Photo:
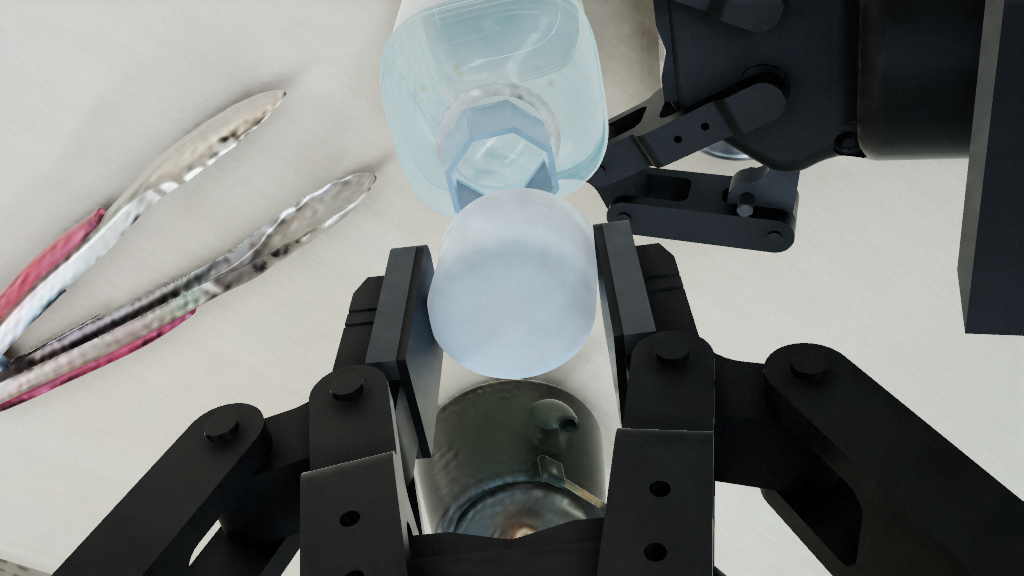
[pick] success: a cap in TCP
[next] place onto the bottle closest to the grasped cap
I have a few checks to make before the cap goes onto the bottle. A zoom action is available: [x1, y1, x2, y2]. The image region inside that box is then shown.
[380, 0, 740, 360]
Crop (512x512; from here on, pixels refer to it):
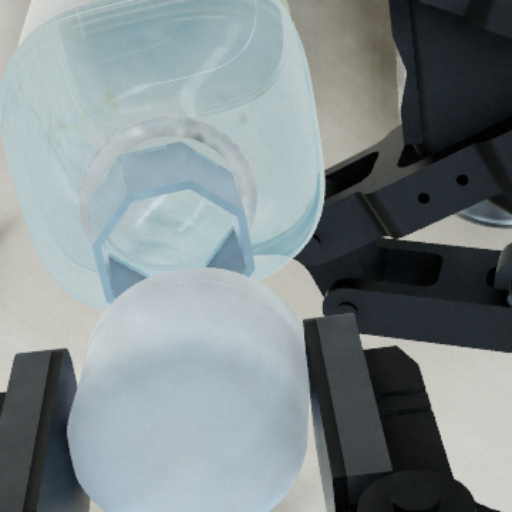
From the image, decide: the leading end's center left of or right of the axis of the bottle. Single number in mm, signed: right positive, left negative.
-0.3
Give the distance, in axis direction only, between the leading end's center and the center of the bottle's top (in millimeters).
34.5 mm
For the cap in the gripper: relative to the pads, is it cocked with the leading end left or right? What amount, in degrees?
0 degrees
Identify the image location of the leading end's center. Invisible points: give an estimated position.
[198, 367]
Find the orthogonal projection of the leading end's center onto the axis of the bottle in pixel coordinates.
[200, 366]
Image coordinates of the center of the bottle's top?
[175, 257]
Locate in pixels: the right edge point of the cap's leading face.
[309, 348]
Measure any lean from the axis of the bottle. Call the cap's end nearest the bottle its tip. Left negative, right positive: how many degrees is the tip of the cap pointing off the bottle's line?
6°
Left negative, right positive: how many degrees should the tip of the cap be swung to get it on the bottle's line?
-6°
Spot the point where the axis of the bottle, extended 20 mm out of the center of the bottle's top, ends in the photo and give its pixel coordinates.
[188, 316]
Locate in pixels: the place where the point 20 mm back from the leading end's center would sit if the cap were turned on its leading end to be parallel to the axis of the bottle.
[216, 447]
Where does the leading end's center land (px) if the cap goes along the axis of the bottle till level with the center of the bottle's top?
[173, 258]
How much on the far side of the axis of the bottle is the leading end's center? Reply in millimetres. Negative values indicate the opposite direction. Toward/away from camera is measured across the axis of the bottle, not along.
0.1
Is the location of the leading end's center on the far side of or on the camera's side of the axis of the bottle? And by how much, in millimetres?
Far side, 0.1 mm
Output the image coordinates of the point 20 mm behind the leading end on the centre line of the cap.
[199, 446]
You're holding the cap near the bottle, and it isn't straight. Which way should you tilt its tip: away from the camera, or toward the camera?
toward
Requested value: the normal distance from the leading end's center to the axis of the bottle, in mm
0.3 mm
